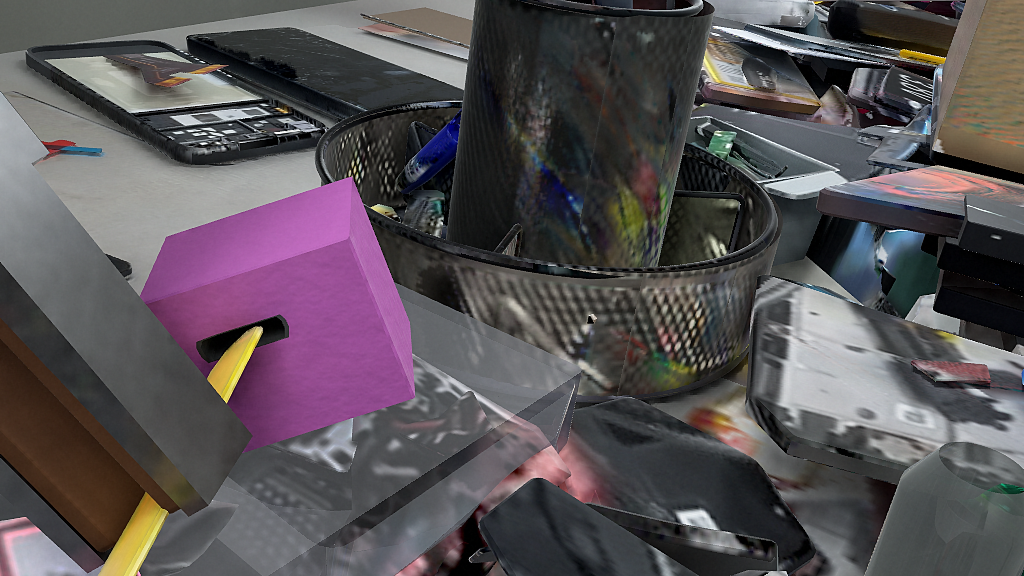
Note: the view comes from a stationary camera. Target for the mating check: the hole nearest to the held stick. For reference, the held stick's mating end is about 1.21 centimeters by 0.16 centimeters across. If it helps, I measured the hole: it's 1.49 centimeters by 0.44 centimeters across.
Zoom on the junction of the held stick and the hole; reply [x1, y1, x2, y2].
[160, 250, 310, 400]
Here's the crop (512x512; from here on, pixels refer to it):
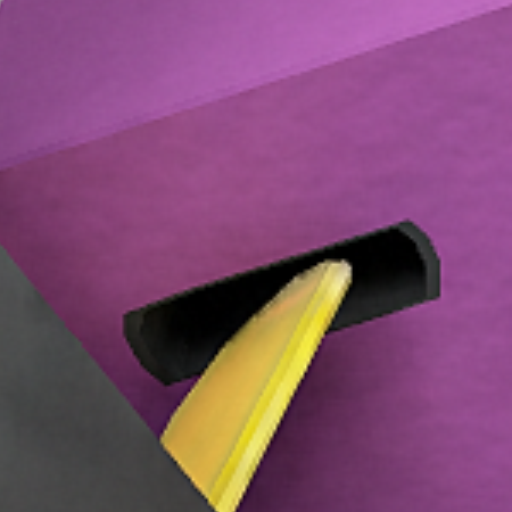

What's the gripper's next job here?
Swing the held stick's tail end 10 degrees right and 7 degrees towards the camera, pivoting on its leading end. Twist it 26 degrees clockwise, as seen from its tail end. Then guide it straight in.

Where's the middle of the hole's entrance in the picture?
(284, 302)

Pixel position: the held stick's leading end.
(292, 293)

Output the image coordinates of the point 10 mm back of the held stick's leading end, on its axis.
(230, 404)

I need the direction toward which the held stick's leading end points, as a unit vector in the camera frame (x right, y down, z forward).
[0.07, -0.50, 0.86]

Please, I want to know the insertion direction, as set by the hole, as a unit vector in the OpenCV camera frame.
[-0.12, -0.44, 0.89]

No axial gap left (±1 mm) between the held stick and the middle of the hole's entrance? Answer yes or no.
Yes

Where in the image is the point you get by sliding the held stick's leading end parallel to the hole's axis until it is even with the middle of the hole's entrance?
(292, 294)
